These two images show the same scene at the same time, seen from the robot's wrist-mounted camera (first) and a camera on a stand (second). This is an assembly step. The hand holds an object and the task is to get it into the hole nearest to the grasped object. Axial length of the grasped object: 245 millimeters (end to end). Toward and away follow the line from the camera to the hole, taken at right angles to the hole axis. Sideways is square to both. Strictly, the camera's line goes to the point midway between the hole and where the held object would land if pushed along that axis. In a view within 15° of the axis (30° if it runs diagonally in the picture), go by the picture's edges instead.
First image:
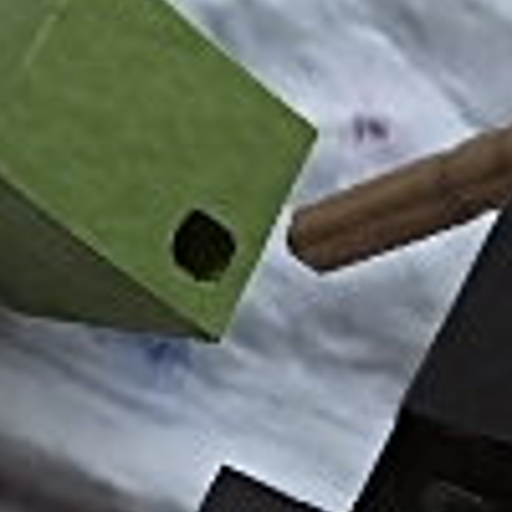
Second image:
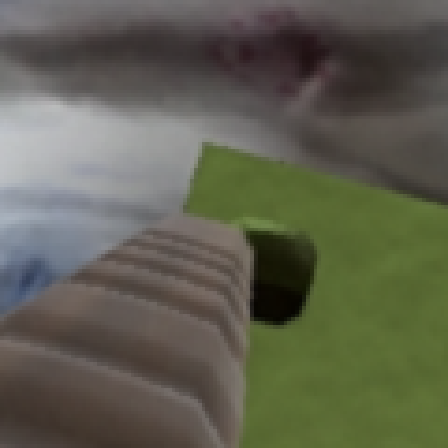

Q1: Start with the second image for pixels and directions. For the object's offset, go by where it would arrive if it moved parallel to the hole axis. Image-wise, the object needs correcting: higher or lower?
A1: Higher
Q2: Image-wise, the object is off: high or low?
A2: Low
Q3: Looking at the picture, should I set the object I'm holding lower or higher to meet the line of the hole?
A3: higher
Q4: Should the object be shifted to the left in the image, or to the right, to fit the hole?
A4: It should be shifted to the right.
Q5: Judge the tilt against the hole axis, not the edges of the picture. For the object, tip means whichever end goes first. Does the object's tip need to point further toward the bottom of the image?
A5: Yes
